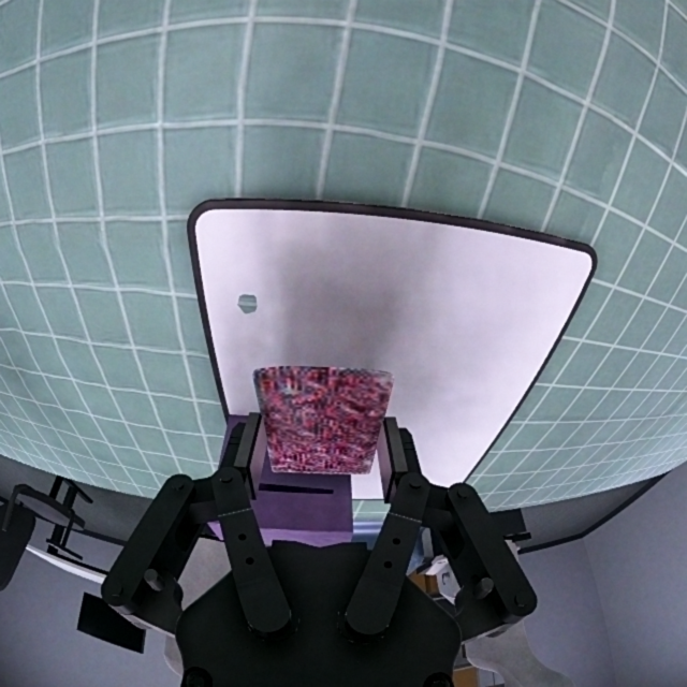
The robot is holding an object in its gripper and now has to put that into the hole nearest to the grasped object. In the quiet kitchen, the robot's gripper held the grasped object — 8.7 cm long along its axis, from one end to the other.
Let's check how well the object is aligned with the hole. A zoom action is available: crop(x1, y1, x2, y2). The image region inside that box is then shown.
crop(190, 290, 450, 550)
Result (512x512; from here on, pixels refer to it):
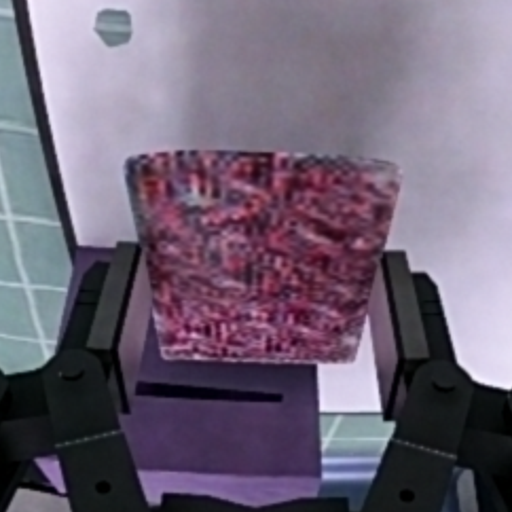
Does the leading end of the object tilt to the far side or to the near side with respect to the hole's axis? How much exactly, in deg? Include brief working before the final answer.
If it were straight, the object would be seen about 28° from end-on
It's seen about 28° from end-on
Its rear end leans 28 - 28 = 0°
Answer: 0 deg
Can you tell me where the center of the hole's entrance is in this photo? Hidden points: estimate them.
[187, 391]
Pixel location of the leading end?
[258, 361]
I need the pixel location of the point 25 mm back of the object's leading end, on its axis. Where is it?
[259, 318]
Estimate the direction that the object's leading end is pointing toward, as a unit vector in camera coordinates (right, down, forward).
[-0.06, 0.76, 0.65]
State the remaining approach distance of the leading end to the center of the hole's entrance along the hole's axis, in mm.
19.2 mm
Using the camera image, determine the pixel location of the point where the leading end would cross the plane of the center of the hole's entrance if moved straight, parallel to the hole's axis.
[257, 388]
